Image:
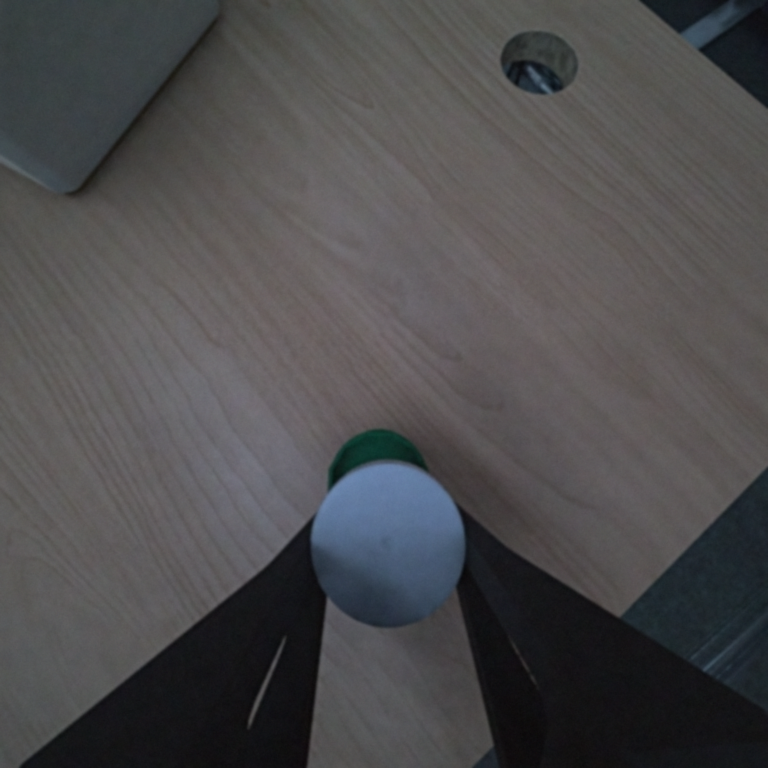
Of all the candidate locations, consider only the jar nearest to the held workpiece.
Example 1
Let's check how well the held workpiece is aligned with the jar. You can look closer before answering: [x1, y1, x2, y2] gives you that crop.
[200, 398, 570, 768]
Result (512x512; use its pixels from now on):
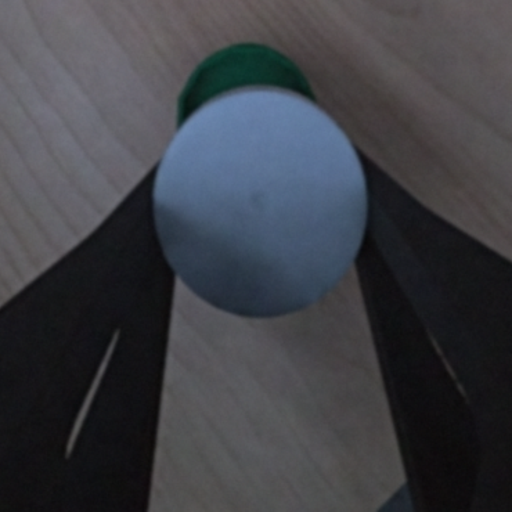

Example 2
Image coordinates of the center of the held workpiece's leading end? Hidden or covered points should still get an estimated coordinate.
(259, 186)

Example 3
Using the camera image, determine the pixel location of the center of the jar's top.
(246, 118)

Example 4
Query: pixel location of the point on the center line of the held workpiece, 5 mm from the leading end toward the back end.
(260, 193)

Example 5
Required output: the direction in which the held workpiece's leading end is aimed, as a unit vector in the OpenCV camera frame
[0.00, 0.16, 0.99]

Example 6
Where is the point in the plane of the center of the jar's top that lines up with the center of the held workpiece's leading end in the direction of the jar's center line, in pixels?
(258, 168)

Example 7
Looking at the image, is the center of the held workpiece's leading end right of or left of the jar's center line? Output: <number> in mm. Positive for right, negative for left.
3

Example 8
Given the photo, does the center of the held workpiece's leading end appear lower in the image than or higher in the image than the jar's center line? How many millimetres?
lower, 12 mm

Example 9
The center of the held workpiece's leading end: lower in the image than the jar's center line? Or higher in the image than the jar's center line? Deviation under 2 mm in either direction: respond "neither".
lower

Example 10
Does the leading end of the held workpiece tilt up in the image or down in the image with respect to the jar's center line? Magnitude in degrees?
0 degrees
